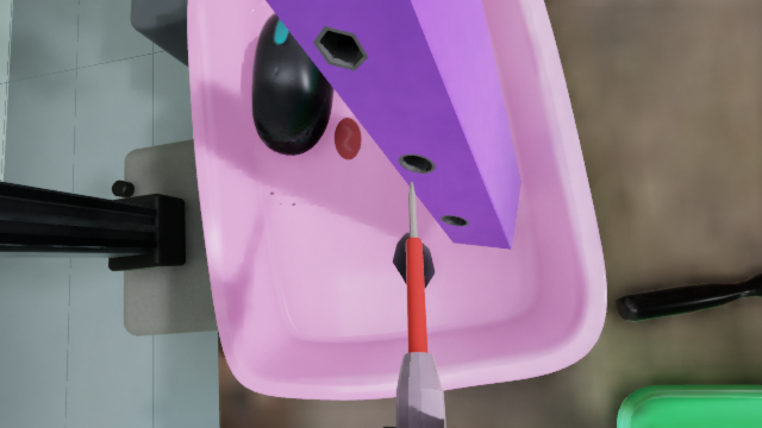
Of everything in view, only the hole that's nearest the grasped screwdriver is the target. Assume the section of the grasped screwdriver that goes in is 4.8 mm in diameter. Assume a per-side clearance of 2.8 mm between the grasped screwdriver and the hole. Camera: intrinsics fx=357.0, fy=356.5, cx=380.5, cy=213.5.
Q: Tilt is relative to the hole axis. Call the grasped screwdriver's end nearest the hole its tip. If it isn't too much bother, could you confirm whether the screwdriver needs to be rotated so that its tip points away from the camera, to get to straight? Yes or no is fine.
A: No

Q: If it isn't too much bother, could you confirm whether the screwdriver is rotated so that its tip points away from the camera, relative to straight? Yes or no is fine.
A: Yes

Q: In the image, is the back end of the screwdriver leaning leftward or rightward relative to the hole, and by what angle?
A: Rightward, 13°

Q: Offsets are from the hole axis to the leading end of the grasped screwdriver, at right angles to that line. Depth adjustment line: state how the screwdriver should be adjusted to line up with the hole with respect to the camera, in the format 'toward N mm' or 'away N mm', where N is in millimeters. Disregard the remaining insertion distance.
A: toward 3 mm
